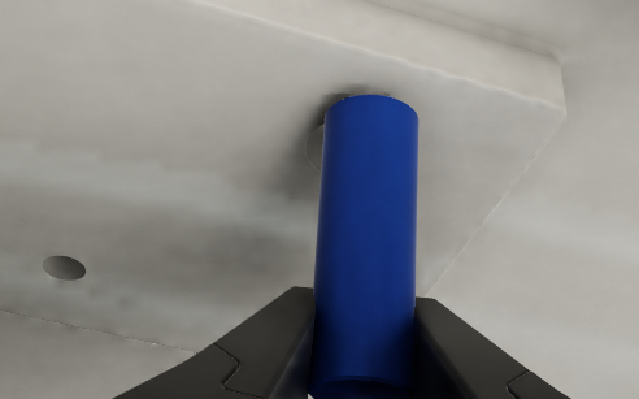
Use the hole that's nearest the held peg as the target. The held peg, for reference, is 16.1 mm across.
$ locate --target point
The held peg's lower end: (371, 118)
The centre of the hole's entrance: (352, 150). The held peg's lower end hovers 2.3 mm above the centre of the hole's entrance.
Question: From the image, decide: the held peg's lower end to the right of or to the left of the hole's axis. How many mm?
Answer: 3.2 mm right

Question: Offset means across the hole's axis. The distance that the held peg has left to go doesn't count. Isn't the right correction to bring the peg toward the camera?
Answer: No

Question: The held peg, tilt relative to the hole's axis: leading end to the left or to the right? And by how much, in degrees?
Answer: 1 degree right

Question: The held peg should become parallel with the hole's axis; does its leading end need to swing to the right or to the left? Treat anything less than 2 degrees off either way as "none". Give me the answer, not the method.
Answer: none

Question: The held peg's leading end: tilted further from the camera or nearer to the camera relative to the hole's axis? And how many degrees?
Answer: 11 degrees nearer
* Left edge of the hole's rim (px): (305, 149)
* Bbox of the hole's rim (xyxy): [306, 118, 399, 180]
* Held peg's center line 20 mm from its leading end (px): (367, 223)
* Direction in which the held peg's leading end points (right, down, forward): [0.06, -0.89, 0.45]
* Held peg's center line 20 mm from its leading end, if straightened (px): (370, 210)
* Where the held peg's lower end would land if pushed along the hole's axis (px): (371, 108)
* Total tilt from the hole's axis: 11 degrees
